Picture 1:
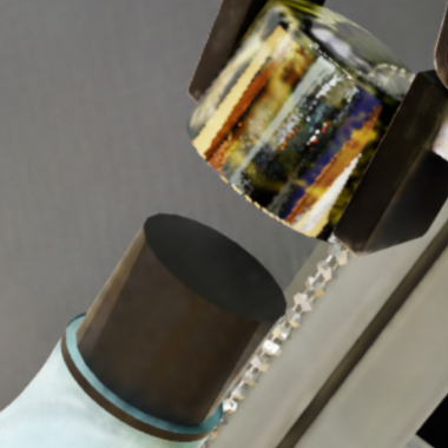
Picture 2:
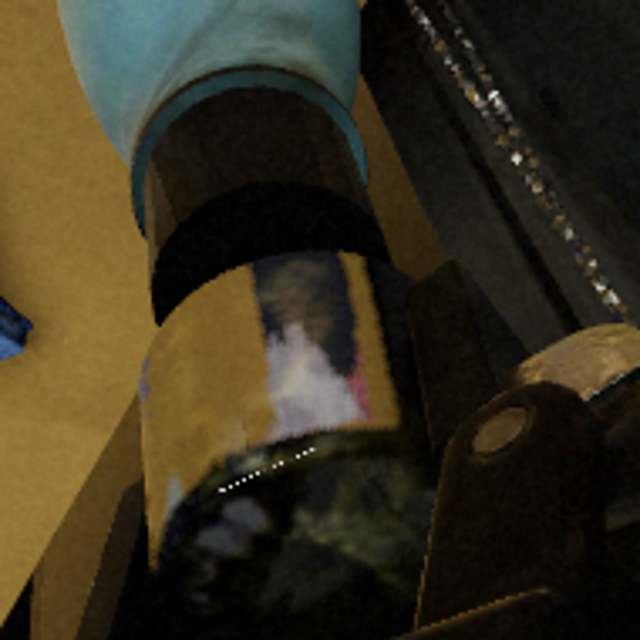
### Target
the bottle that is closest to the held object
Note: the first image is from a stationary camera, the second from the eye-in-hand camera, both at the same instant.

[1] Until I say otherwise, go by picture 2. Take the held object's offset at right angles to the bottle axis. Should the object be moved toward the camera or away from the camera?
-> away from the camera
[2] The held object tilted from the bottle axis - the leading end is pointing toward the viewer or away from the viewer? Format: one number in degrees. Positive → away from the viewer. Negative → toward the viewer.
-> -3
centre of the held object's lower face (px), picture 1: (268, 179)
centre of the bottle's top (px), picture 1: (216, 265)
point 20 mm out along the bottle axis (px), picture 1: (269, 185)
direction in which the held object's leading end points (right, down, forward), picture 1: [-0.56, 0.73, 0.38]
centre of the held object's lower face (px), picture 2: (298, 382)
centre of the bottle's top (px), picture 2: (272, 292)
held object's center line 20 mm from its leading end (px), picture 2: (325, 504)
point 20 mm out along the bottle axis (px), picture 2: (293, 383)
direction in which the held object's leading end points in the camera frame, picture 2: [-0.12, -0.73, 0.67]
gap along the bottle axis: 21 mm
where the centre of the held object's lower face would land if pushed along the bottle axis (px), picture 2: (276, 287)
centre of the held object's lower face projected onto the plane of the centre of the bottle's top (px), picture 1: (213, 262)
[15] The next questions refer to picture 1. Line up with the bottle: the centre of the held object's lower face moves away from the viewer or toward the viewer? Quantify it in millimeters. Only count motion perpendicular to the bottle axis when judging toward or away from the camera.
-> 0 mm
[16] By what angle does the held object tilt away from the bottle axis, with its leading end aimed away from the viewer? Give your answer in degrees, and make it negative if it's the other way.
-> -1
